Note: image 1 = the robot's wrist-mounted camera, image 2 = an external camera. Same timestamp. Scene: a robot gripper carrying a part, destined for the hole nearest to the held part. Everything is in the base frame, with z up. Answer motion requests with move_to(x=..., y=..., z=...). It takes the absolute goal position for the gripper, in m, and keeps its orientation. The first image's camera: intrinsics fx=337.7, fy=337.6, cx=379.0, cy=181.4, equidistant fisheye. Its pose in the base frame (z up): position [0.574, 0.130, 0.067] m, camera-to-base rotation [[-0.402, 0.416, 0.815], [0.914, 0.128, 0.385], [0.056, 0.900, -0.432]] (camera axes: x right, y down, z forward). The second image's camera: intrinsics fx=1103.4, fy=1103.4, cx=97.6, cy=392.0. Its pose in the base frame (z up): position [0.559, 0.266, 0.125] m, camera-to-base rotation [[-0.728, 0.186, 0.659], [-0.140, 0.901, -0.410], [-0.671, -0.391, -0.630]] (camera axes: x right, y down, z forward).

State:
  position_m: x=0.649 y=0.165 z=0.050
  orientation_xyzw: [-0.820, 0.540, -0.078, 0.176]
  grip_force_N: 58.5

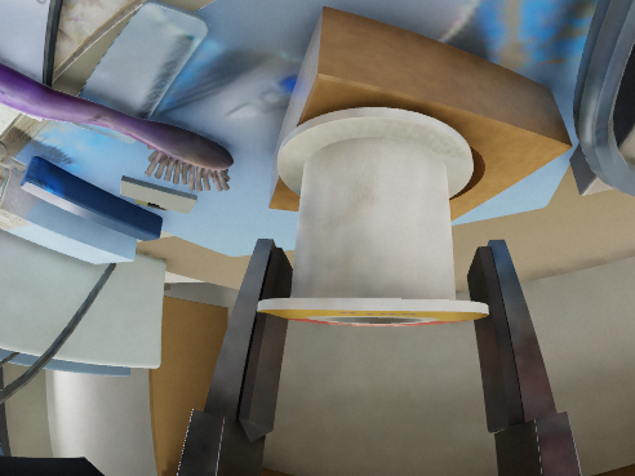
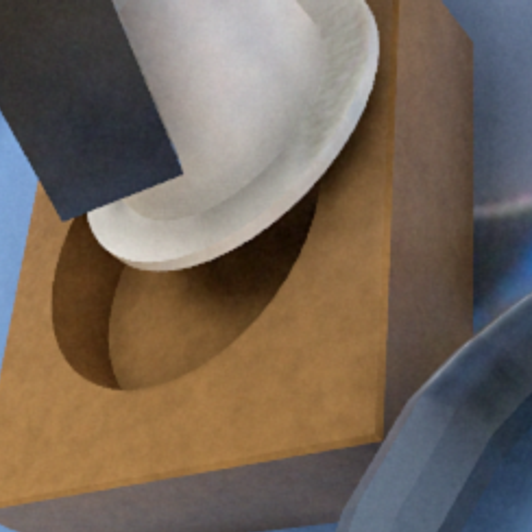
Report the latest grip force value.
58.5 N

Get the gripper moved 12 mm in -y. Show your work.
Now at x=0.649 y=0.165 z=0.050
Move by x=0.000 y=-0.012 z=0.000
x: 0.649 + 0.000 = 0.649
y: 0.165 - 0.012 = 0.153
z: 0.050 + 0.000 = 0.050
So: move_to(x=0.649, y=0.153, z=0.050)
